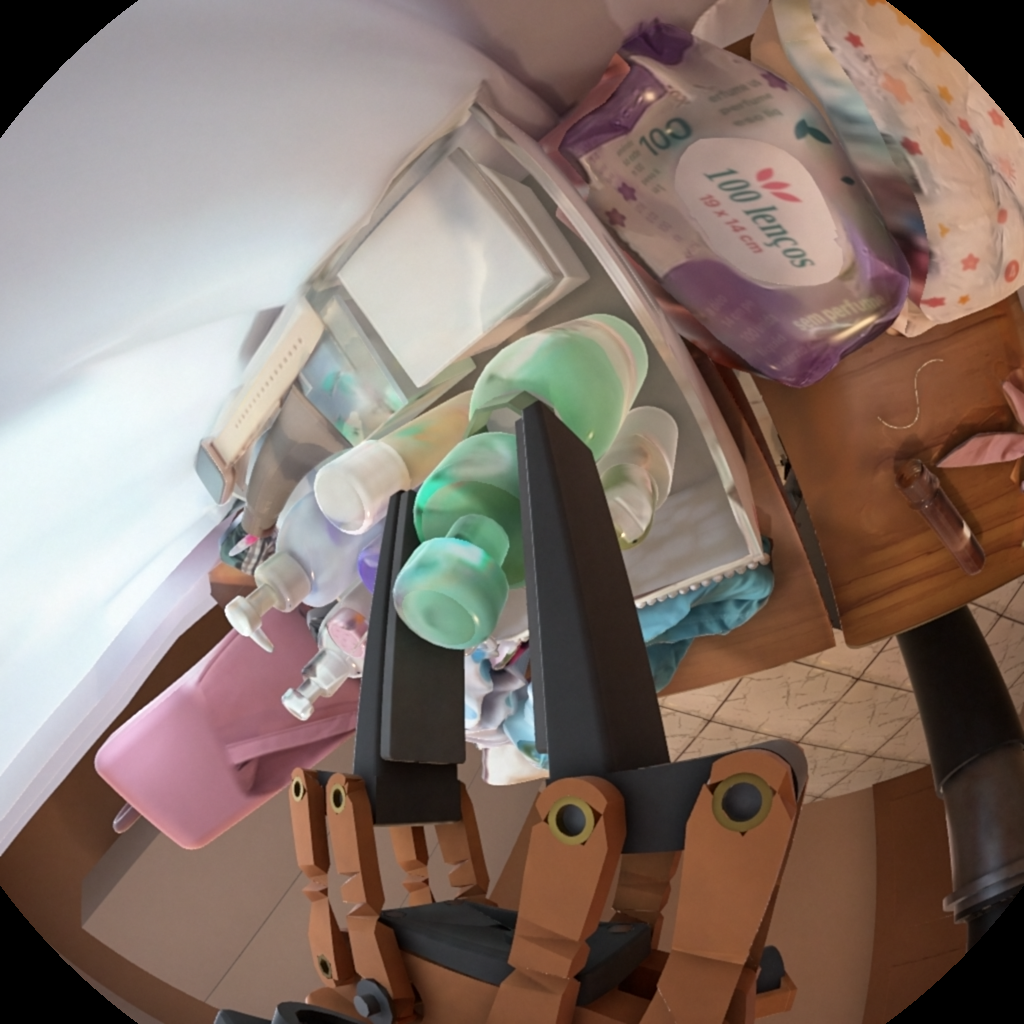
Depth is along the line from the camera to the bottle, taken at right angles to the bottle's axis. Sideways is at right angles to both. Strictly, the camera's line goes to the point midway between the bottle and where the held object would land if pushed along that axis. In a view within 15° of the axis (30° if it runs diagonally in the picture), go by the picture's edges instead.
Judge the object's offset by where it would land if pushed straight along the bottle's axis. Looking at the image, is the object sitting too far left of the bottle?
No
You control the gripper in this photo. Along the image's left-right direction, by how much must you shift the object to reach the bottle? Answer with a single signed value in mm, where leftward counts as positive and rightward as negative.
+9.0 mm
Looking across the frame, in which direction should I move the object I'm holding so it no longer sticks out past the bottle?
To the left.
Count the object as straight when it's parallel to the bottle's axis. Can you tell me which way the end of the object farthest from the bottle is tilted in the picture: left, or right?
Right
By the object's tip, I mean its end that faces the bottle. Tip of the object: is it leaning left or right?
Left.
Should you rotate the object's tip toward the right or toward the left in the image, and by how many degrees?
Toward the right, 7°
